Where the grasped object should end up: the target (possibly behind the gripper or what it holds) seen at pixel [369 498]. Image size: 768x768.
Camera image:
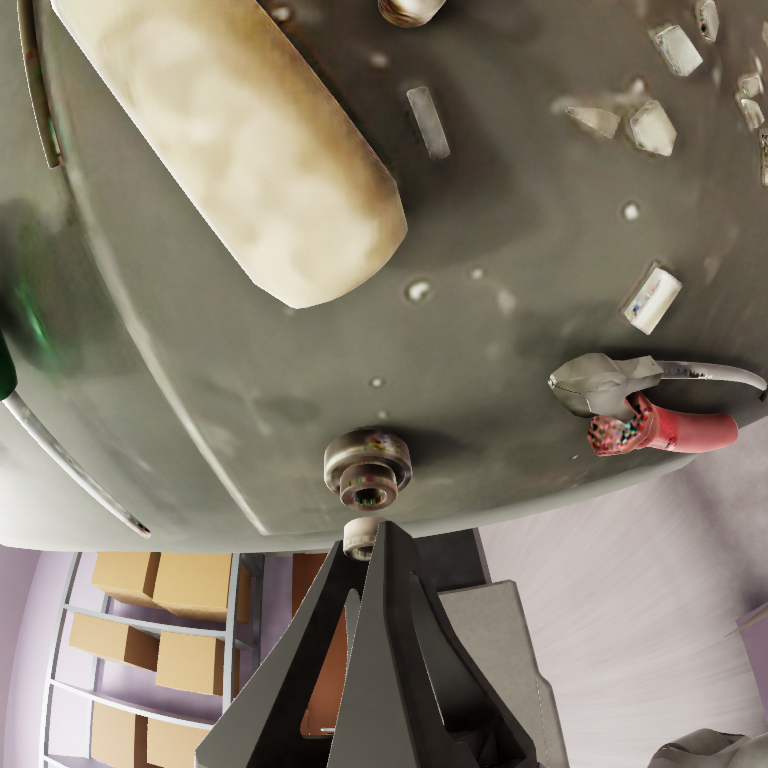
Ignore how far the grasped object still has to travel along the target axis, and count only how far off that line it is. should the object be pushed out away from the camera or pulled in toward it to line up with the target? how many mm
pushed out away from the camera, 2.8 mm

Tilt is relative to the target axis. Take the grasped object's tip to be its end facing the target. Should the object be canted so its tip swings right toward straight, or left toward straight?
Left
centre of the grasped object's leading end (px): [370, 527]
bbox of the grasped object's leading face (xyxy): [344, 514, 397, 538]
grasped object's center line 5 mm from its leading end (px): [371, 542]
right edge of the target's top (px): [398, 496]
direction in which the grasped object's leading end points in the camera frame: [-0.03, -0.65, 0.76]
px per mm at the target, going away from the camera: 1.6
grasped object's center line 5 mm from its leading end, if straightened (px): [372, 542]
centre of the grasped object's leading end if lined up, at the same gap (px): [372, 531]
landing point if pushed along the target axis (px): [367, 494]
